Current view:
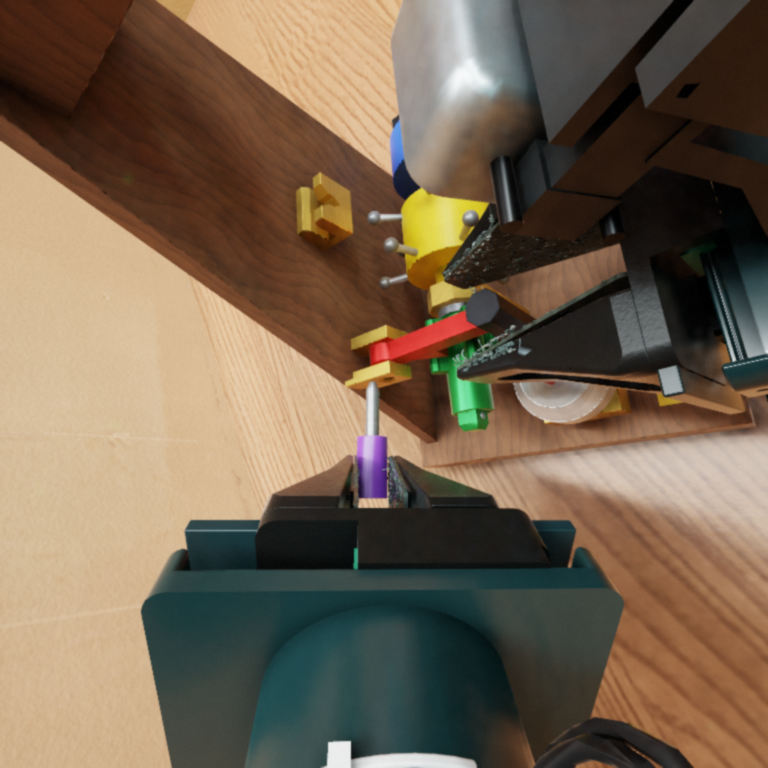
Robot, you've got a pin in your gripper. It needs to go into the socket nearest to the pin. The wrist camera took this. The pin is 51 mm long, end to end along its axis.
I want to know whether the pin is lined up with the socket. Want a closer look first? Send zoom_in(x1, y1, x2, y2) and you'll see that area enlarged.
zoom_in(330, 350, 430, 450)
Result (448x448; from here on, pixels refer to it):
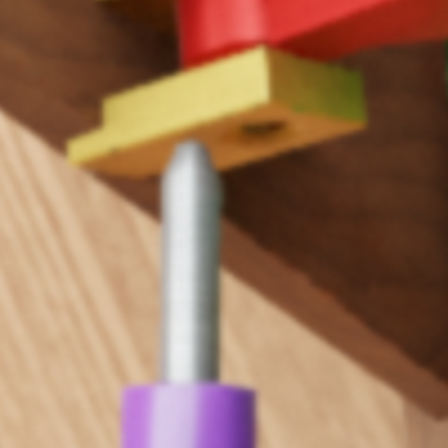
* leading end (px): x=191, y=143
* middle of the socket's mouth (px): x=259, y=133
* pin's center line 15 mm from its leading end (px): x=190, y=290
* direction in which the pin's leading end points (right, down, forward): [0.00, -0.97, 0.24]
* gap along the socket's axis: 1.4 mm
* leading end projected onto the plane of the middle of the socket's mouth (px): x=190, y=130
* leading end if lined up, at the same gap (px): x=260, y=146

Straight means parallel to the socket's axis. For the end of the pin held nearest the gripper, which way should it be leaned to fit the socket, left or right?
right

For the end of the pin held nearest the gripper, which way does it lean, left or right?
left
